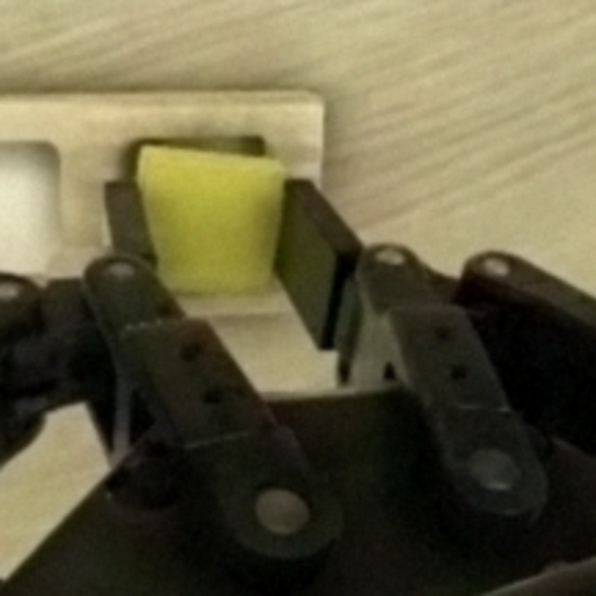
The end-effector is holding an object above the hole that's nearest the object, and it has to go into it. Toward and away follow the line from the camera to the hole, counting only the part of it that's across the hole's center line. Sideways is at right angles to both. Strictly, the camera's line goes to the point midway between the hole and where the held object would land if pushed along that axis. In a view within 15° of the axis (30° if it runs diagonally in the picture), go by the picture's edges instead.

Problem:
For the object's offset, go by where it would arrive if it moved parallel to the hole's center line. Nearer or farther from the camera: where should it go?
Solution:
farther
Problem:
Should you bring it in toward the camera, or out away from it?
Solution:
Out away from it
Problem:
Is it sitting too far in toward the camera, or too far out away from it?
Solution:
Too far in toward the camera
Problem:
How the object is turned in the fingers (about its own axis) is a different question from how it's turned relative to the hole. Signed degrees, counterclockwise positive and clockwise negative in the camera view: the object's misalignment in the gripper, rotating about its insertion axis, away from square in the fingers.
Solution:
-7°
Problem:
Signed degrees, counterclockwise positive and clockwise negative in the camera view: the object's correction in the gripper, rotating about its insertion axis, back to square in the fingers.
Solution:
7°
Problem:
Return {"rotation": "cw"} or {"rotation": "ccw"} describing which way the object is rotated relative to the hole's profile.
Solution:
{"rotation": "cw"}
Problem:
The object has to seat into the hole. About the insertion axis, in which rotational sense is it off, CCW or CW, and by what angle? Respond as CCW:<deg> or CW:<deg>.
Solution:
CW:8
